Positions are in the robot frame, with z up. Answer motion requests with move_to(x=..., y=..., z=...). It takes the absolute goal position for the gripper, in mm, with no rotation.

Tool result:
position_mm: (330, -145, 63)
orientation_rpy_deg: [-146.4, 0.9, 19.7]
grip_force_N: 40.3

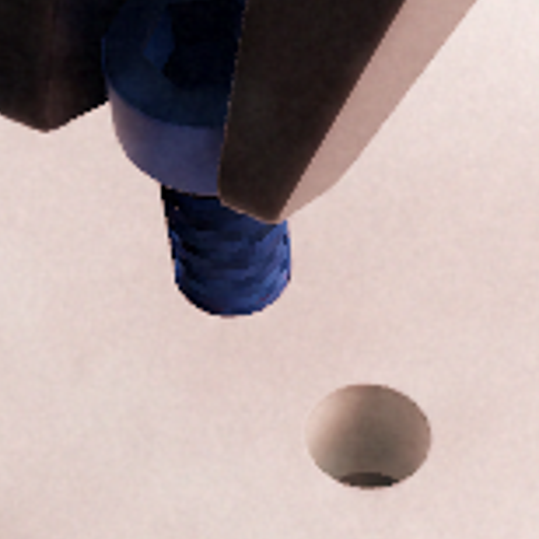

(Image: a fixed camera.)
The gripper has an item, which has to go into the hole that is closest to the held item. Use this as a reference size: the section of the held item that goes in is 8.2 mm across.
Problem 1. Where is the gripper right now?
(330, -145, 63)

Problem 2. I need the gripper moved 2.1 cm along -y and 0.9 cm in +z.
move_to(x=330, y=-166, z=72)

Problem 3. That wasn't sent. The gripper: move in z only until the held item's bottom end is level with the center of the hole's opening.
move_to(x=330, y=-145, z=42)
